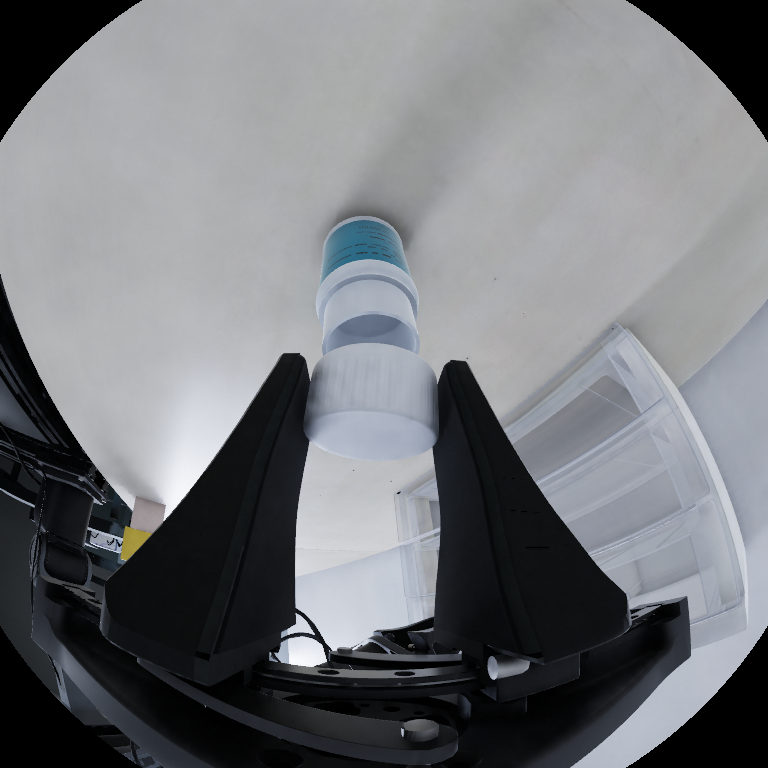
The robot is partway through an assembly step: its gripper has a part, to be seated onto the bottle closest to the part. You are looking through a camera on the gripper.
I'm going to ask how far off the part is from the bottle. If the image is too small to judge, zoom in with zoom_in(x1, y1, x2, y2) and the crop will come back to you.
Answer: zoom_in(270, 270, 510, 510)
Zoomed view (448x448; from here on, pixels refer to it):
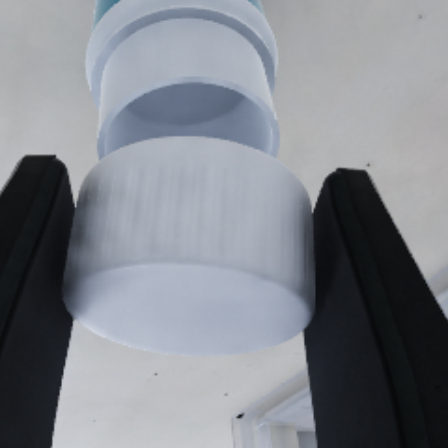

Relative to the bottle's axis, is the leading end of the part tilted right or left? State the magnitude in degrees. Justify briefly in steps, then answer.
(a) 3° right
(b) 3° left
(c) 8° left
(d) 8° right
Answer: Leading end at [194, 209]
10 mm back along its center line: [190, 267]
If it were straight, that would be at [199, 263]
The difference has a component of 9.5 px left
At about 6.93 px/mm, that's 9.5 / 6.93 = 1.4 mm
Its back end leans asin(1.4 / 10) = 8° that way, so its leading end points right
Answer: d

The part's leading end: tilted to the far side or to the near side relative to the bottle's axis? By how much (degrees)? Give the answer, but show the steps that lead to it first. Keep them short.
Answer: Leading end at [194, 209]
10 mm back along its center line: [190, 267]
If it were straight, that would be at [199, 263]
The difference has a component of 3.9 px to the far side
At about 3.82 px/mm, that's 3.9 / 3.82 = 1.0 mm
Its back end leans asin(1.0 / 10) = 6° that way, so its leading end points to the near side
Answer: Near side, 6°

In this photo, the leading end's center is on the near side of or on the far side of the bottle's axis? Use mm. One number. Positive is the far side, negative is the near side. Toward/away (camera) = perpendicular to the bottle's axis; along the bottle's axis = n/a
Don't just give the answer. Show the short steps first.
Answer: Leading end at [194, 209], bottle at [189, 148]
Gap along the axis ≈ 12.8 mm
Pushed straight on, it lands at [189, 150]
Its miss has a component of 1.6 px to the far side
Scale that way ≈ 4.19 px/mm
Offset = 1.6 / 4.19 = 0.4 mm
Answer: 0.4

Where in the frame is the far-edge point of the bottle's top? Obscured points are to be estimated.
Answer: [194, 207]

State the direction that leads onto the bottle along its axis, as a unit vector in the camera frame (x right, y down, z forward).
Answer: [-0.09, -0.78, 0.62]

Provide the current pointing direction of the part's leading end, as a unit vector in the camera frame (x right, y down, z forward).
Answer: [0.04, -0.84, 0.54]

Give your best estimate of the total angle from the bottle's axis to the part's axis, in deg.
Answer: 10°
